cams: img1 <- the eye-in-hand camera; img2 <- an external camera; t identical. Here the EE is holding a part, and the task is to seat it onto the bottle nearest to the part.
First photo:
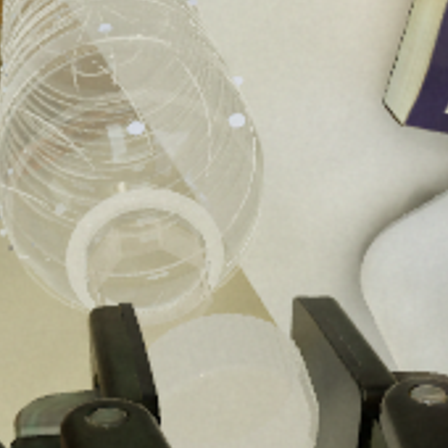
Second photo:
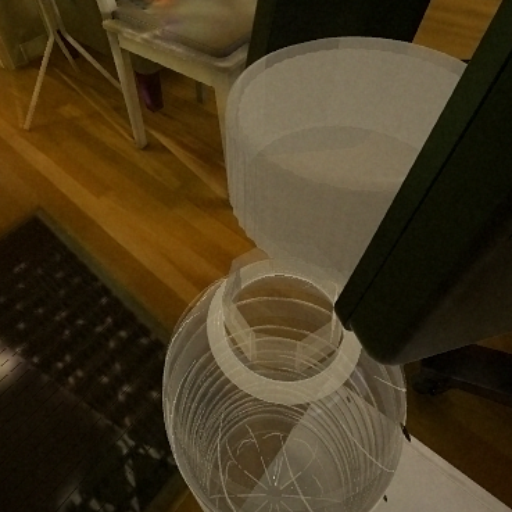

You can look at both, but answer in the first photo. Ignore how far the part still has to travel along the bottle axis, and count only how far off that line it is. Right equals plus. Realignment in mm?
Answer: -8 mm

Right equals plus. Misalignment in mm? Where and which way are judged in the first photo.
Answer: 8 mm

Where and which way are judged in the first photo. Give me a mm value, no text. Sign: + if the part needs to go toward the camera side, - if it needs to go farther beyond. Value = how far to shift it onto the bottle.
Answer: -2

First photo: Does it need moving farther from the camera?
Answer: Yes.

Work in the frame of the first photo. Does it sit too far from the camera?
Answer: No.
